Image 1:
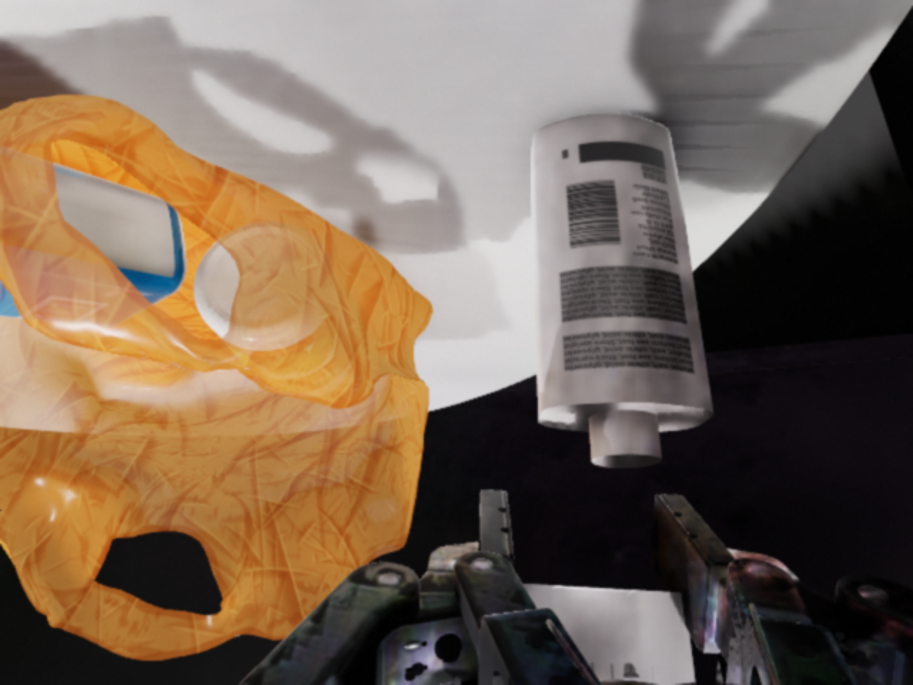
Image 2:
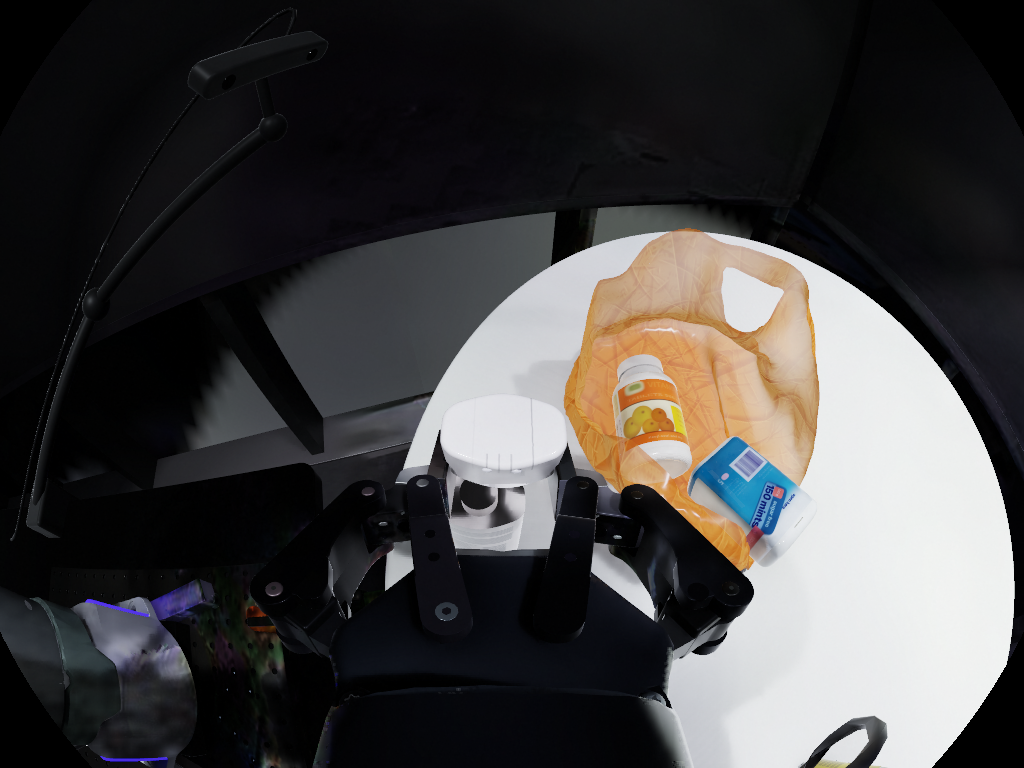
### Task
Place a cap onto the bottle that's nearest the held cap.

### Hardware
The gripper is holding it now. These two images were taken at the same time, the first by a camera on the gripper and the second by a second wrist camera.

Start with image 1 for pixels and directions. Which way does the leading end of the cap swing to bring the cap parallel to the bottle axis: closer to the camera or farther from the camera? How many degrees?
closer, 2°

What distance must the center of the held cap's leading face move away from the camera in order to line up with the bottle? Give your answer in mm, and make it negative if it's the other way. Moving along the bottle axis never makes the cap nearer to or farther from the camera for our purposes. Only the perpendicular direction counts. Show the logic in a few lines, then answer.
Image 1: leading end at (587, 588), bottle at (626, 461)
Image 2: leading end at (502, 452), bottle at (478, 491)
Let g be the gap along the axis, d the offset away from image 1's camera, and s the offset to the right in image 1
s ≈ -12.1 mm
In image 1 it looks 31.2 mm out along the axis: 0.98 g + 0.2 d + 0.01 s = 31.2
In image 2 it looks 14.6 mm out along the axis: 0.34 g + 0.94 d - 0.06 s = 14.6
Solving: g = 31.3 mm, d = 3.5 mm
Answer: -3.5
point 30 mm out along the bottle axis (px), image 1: (637, 584)
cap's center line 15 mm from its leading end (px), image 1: (590, 655)
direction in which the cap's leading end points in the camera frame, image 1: [0.05, -0.91, 0.42]
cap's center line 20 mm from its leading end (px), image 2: (504, 429)
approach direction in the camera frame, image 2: [-0.03, 0.58, 0.81]
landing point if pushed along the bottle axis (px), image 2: (502, 480)
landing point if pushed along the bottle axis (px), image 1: (580, 465)

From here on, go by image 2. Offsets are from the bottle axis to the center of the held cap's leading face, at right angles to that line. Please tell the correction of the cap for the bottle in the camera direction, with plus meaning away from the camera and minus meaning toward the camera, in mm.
-5.1 mm

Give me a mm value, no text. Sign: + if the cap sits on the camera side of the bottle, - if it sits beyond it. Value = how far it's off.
-5.1
